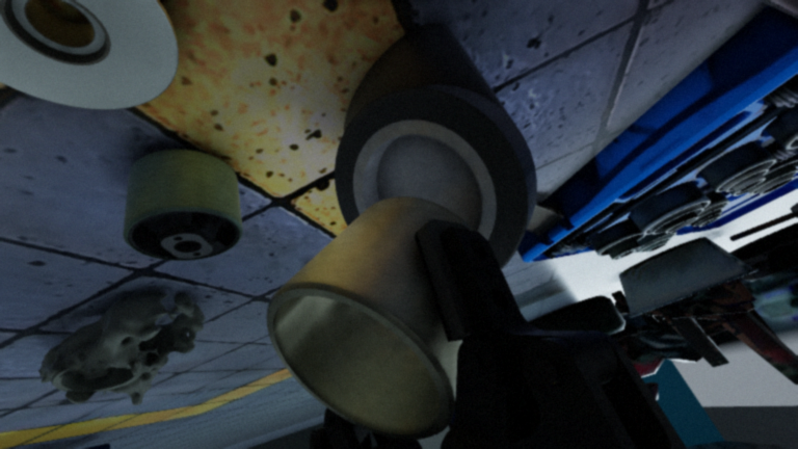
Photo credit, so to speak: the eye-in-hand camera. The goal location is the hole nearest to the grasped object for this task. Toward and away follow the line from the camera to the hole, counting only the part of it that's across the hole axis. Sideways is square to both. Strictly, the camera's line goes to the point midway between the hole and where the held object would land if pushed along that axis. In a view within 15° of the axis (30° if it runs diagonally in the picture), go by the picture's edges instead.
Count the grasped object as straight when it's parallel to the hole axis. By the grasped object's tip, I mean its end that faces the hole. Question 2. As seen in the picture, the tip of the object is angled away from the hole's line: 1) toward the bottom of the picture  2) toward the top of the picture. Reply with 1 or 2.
2
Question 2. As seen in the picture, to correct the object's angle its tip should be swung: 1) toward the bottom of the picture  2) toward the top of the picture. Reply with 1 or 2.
1
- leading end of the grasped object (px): (417, 263)
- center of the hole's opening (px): (417, 201)
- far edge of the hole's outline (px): (382, 236)
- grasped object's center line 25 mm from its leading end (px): (395, 298)
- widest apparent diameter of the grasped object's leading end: 151 px
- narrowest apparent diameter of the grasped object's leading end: 111 px
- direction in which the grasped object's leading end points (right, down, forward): [0.41, -0.48, 0.78]
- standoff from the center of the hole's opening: 28.7 mm
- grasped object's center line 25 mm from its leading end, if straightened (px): (390, 293)
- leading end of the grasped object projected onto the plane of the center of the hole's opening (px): (441, 237)
